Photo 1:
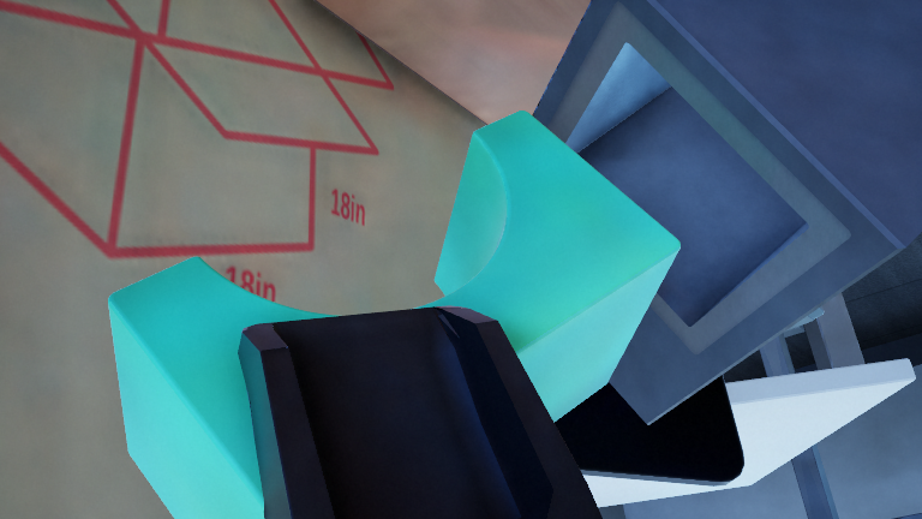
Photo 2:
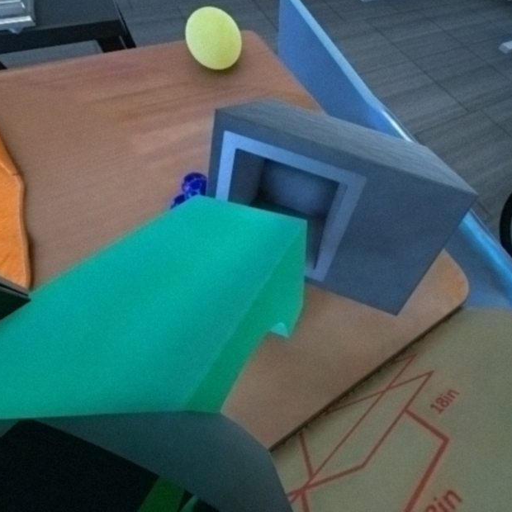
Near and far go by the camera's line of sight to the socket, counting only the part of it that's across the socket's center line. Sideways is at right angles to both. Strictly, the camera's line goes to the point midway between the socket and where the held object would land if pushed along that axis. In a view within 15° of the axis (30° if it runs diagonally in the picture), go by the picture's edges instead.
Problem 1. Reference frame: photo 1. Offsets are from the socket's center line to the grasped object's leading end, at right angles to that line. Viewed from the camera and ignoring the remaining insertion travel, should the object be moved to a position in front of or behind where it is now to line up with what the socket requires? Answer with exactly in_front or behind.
behind
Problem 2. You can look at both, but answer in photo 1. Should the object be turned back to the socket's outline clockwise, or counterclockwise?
clockwise
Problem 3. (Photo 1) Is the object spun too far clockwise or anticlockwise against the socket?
anticlockwise
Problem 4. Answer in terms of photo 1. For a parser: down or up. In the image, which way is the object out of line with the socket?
up
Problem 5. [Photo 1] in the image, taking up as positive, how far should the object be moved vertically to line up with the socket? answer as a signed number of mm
-2.1 mm
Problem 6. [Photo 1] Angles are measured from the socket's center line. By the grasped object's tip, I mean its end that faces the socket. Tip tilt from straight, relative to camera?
7.7° away from the camera.
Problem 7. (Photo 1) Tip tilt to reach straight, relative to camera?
7.7° toward the camera.
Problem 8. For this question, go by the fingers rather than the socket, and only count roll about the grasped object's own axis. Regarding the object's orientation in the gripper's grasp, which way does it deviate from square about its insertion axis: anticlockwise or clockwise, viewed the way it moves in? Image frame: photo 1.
Anticlockwise
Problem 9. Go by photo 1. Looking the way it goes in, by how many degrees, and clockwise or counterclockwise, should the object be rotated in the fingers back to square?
It should be rotated 7.9° clockwise back to square.
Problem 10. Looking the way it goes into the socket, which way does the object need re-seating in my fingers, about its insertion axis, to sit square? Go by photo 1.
Clockwise
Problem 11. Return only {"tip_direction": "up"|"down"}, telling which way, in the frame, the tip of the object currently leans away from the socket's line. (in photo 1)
{"tip_direction": "down"}
